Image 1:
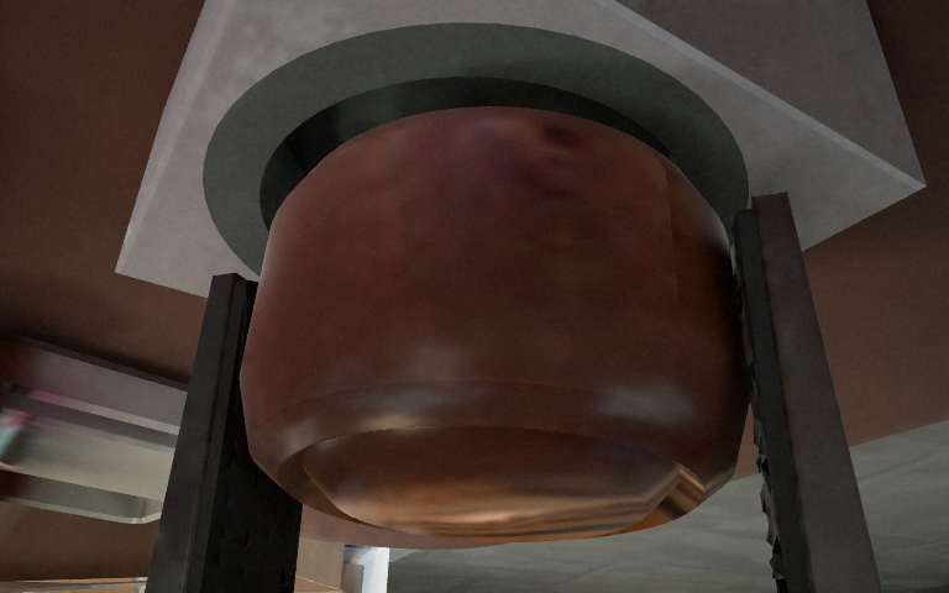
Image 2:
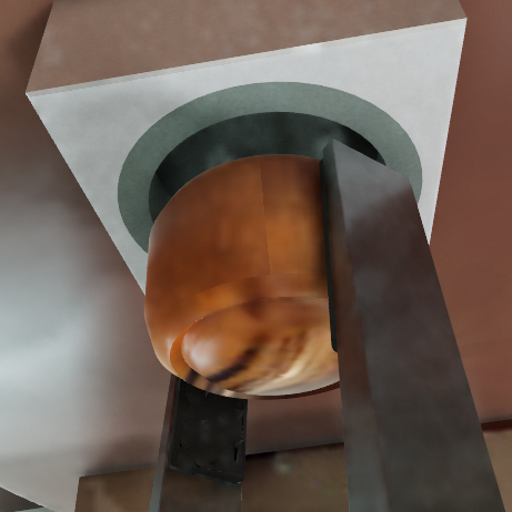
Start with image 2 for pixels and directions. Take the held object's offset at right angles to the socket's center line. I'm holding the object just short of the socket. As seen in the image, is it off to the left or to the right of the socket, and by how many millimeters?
To the left, 1 mm
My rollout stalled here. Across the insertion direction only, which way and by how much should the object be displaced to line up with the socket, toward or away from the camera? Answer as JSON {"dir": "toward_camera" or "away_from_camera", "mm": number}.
{"dir": "toward_camera", "mm": 5}
